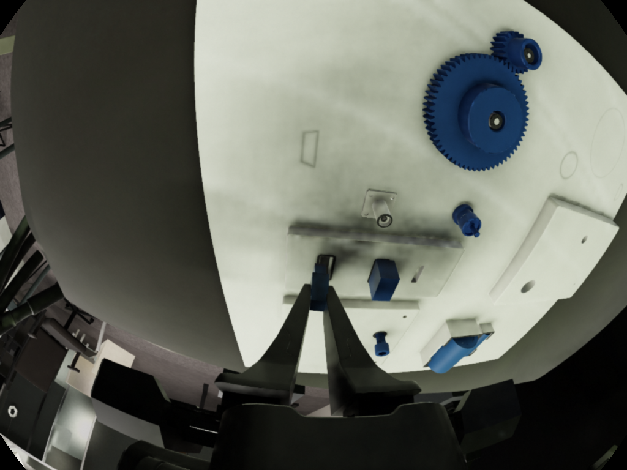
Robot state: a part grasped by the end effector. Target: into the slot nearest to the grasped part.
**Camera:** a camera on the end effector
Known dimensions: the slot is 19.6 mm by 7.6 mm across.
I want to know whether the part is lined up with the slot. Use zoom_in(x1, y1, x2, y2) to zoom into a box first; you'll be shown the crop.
zoom_in(270, 220, 370, 320)
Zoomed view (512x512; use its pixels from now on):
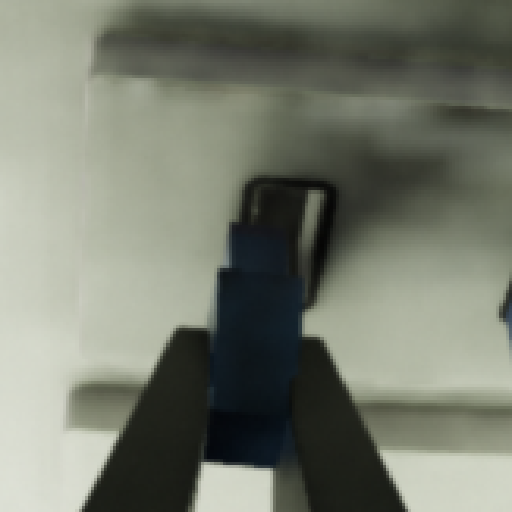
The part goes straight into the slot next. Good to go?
No. Roll the part 3° counterclockwise, as seen from its back end. Shift the part 4.3 mm right and 3.1 mm to the near side. Then guide it straight in.
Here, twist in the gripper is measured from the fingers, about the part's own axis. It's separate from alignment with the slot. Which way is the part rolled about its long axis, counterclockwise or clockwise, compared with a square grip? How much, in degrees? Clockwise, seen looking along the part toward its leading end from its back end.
clockwise, 3°
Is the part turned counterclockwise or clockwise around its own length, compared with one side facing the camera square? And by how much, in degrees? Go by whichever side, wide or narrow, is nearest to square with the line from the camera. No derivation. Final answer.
clockwise, 9°
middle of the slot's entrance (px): [281, 248]
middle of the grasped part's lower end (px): [246, 277]
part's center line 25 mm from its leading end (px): [246, 436]
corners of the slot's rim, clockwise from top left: [259, 187], [323, 192], [301, 303], [242, 298]
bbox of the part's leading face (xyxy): [208, 220, 286, 330]
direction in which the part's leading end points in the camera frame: [0.01, -0.59, 0.81]
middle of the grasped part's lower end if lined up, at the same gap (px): [281, 260]
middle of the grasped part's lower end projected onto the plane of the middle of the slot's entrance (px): [246, 265]
